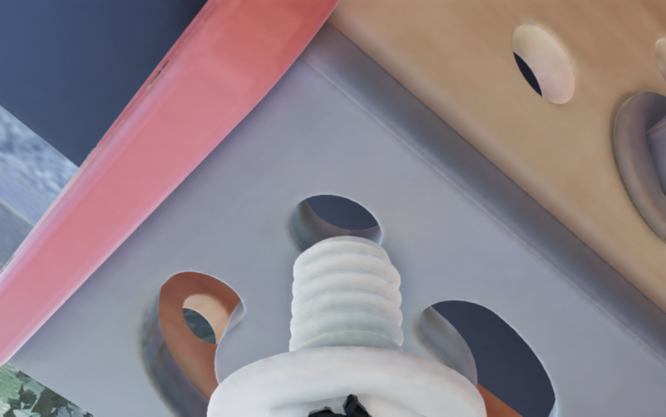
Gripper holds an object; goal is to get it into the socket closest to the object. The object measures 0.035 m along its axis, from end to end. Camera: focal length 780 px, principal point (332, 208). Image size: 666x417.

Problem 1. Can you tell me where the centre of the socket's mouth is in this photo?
(335, 232)
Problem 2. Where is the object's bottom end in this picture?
(343, 260)
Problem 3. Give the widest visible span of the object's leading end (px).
95 px
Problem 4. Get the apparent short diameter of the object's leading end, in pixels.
56 px
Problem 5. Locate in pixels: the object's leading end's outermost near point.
(354, 231)
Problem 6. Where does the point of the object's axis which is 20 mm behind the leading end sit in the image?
(343, 389)
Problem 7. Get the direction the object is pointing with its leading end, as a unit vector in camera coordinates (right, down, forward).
[0.01, -0.77, 0.64]
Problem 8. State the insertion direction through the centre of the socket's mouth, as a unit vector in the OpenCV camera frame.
[0.24, -0.66, 0.71]
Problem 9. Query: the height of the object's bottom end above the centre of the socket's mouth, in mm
14.5 mm
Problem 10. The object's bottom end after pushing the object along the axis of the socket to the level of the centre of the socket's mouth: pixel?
(365, 194)
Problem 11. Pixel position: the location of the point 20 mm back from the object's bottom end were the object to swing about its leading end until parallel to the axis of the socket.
(305, 374)
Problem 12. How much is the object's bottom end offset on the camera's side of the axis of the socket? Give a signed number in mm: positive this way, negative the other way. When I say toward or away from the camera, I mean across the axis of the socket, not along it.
10.2
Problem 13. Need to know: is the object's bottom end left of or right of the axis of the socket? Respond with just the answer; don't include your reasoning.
Right
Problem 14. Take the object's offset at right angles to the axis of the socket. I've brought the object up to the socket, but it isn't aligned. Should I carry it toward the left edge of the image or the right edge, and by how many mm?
The left edge, 2.6 mm
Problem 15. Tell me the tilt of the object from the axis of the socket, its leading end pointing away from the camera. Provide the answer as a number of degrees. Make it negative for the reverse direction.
-5
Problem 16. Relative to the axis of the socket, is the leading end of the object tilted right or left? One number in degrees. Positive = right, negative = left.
-15
